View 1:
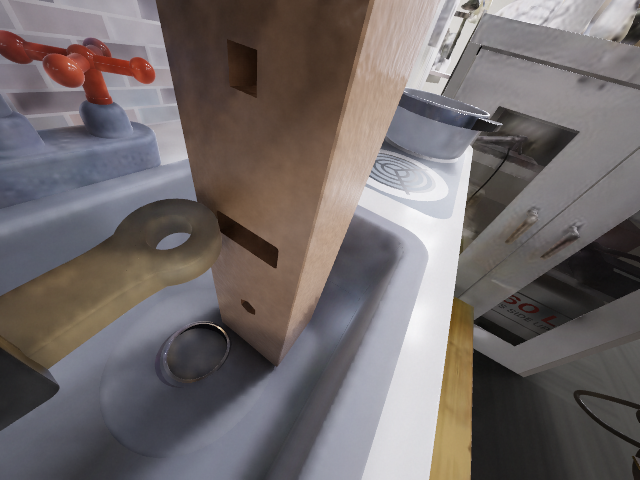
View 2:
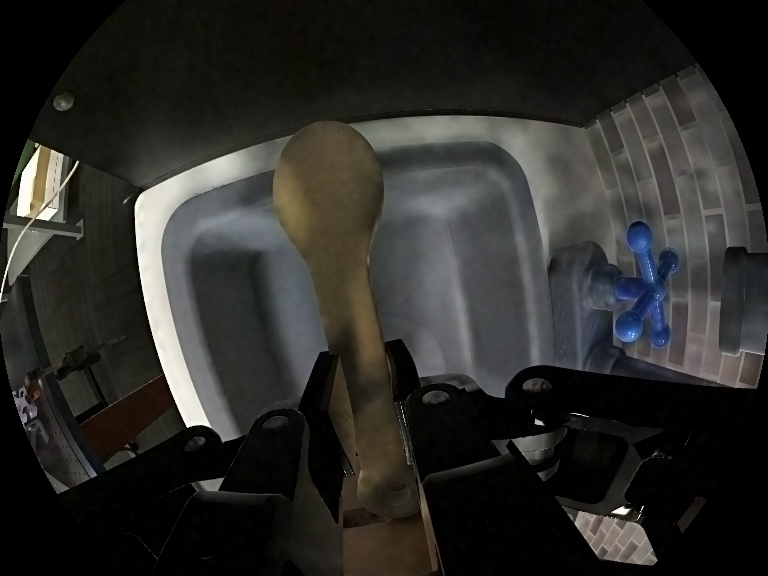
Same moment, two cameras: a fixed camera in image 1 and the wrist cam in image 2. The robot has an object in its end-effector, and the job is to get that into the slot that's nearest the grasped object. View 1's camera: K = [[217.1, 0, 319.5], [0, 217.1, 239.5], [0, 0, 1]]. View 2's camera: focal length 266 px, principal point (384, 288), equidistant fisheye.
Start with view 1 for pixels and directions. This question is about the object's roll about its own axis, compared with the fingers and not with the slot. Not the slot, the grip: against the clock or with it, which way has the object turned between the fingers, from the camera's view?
with

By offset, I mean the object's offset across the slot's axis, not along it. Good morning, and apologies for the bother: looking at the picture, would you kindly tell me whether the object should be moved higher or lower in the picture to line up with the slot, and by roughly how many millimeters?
Lower, by 13.3 mm

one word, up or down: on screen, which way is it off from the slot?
up

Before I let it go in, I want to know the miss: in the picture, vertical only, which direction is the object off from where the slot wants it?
Up

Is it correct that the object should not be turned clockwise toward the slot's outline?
Yes

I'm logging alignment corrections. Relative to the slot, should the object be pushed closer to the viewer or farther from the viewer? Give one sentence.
It should be pushed closer to the viewer.

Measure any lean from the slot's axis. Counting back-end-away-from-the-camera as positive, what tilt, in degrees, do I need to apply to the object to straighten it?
-7 degrees

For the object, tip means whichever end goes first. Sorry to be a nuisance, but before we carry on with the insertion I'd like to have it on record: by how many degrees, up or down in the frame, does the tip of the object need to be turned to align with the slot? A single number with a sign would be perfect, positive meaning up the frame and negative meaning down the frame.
-4°

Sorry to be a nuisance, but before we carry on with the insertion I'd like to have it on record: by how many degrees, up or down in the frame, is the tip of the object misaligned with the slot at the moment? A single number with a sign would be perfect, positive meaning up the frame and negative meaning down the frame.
+4°
